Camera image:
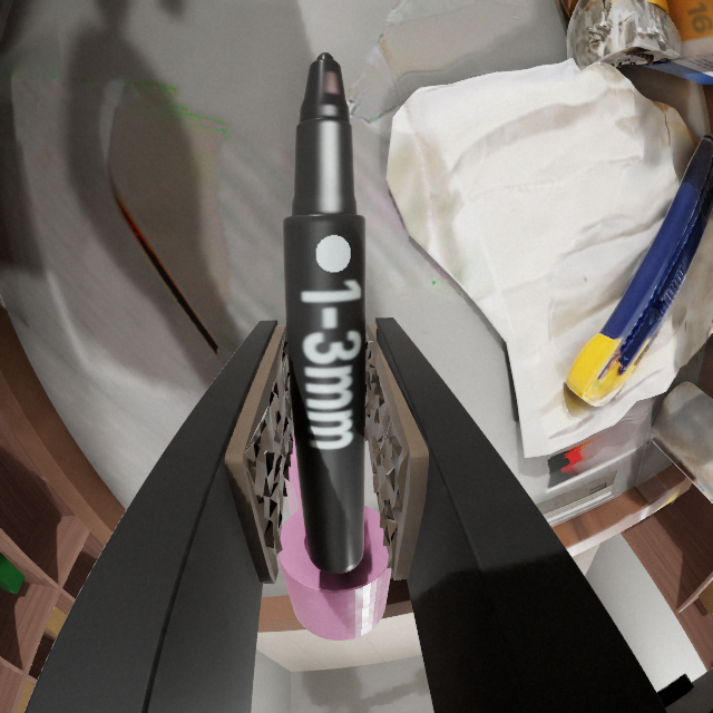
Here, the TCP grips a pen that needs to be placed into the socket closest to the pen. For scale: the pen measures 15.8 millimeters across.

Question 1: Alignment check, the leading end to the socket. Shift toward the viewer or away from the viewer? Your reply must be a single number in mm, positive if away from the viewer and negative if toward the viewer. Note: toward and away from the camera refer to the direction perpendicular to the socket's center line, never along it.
7
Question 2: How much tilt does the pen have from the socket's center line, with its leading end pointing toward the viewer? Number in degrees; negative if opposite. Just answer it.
6
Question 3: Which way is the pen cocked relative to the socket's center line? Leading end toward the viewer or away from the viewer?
toward
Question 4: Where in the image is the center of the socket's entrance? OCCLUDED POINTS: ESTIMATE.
(335, 540)
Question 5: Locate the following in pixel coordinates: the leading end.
(336, 555)
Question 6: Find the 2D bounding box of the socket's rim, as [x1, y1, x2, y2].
[304, 517, 366, 566]
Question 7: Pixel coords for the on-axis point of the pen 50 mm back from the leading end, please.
(328, 401)
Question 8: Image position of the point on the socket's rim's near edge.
(336, 566)
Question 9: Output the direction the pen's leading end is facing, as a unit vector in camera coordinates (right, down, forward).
[0.00, 0.95, 0.31]
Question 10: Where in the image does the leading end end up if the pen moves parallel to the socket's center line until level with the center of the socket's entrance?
(336, 560)
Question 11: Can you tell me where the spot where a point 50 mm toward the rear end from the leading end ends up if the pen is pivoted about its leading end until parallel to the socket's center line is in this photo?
(329, 414)
